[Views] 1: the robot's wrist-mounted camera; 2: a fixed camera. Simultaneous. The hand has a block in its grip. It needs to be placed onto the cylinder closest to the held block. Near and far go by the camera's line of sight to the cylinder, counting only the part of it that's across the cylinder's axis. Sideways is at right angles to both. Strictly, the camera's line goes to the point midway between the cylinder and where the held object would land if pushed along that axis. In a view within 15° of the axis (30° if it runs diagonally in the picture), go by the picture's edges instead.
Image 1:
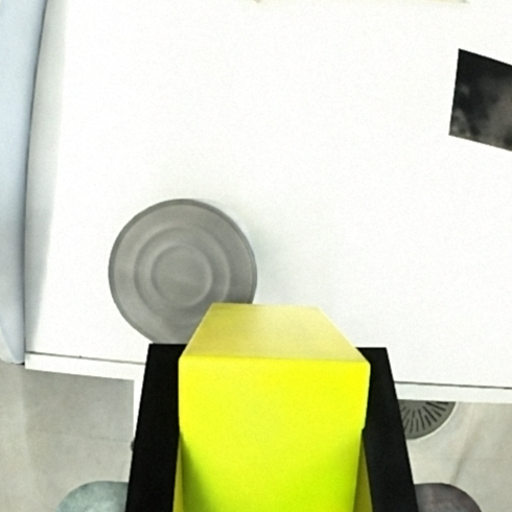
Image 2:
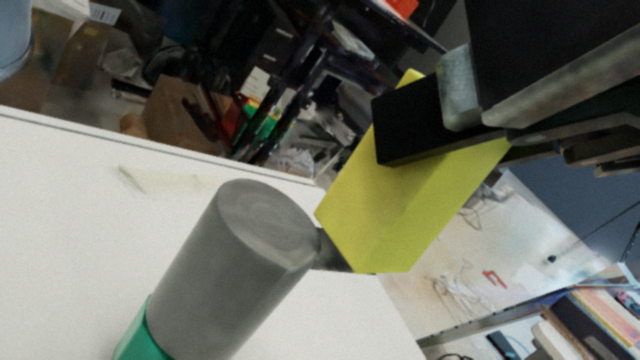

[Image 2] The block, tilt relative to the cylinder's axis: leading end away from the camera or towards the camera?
towards
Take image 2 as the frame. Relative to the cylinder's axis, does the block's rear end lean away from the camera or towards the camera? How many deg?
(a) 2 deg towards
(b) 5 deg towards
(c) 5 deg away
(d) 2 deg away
d
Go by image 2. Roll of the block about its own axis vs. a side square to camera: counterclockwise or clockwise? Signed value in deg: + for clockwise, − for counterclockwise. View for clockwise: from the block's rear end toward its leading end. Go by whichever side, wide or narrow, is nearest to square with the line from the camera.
32
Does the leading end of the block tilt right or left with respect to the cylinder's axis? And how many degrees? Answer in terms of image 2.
5 deg right
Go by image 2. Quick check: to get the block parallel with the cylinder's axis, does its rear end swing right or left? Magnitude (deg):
5 deg right
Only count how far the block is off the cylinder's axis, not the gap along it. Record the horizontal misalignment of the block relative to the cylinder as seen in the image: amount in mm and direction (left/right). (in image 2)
29.7 mm right
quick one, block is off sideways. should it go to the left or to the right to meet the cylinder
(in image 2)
to the left
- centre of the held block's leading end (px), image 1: (263, 357)
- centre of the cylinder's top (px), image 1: (179, 278)
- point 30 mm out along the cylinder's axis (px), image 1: (163, 300)
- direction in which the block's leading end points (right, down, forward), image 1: [0.00, -0.18, 0.98]
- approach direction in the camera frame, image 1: [-0.02, -0.26, 0.97]
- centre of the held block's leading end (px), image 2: (360, 243)
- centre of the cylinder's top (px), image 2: (271, 221)
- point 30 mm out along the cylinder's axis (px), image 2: (317, 159)
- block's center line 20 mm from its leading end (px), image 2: (391, 201)
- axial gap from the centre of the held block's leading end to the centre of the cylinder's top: 11.4 mm
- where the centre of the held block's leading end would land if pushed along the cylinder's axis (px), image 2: (341, 263)
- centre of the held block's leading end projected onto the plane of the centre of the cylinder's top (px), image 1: (262, 345)
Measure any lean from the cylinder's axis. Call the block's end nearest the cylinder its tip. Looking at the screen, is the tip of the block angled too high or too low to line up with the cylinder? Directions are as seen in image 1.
Too low
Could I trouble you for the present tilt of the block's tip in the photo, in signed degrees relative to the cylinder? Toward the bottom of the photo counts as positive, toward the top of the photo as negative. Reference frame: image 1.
+5°
